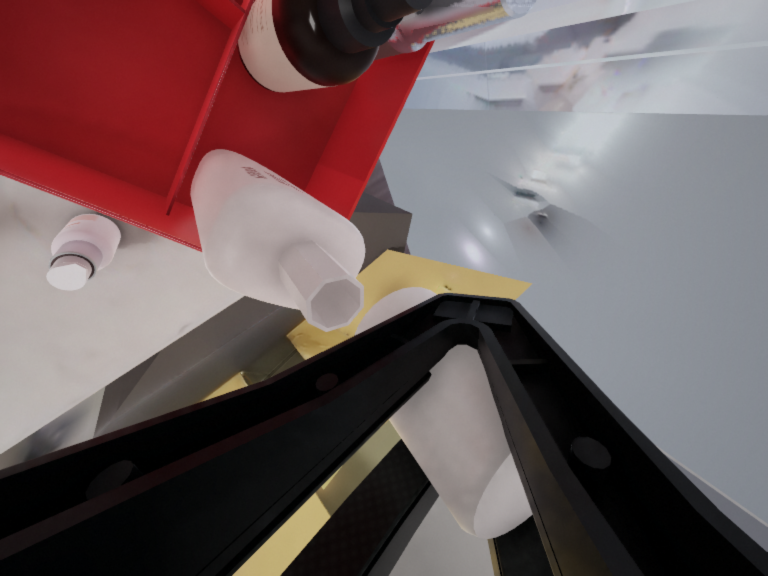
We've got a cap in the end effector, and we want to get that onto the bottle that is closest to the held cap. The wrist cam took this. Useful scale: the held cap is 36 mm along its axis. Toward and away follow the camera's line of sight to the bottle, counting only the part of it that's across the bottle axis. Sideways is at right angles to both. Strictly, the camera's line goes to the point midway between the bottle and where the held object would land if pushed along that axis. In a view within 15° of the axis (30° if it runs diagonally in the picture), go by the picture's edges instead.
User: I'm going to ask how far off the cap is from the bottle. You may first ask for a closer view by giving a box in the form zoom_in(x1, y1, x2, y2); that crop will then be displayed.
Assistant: zoom_in(200, 140, 520, 460)
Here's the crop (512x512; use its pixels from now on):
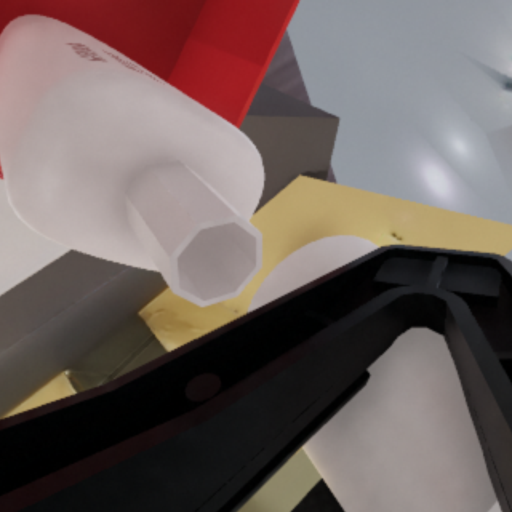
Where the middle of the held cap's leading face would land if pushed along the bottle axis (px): [235, 227]
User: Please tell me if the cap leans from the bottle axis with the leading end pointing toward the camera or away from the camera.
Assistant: Away
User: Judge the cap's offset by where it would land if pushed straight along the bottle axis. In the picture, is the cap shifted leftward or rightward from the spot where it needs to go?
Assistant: It's shifted rightward.
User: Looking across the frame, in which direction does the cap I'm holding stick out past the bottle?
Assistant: To the right.
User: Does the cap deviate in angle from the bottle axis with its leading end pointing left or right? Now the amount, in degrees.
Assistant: 0°
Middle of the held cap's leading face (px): [325, 317]
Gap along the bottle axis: 30.8 mm
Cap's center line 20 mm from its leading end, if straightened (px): [423, 416]
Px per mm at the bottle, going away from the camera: 3.9
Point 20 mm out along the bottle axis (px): [268, 320]
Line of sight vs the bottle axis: 39°
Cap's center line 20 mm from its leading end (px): [416, 407]
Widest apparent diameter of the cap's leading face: 179 px
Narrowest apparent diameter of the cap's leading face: 127 px
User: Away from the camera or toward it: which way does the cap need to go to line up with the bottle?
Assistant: away
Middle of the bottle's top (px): [219, 262]
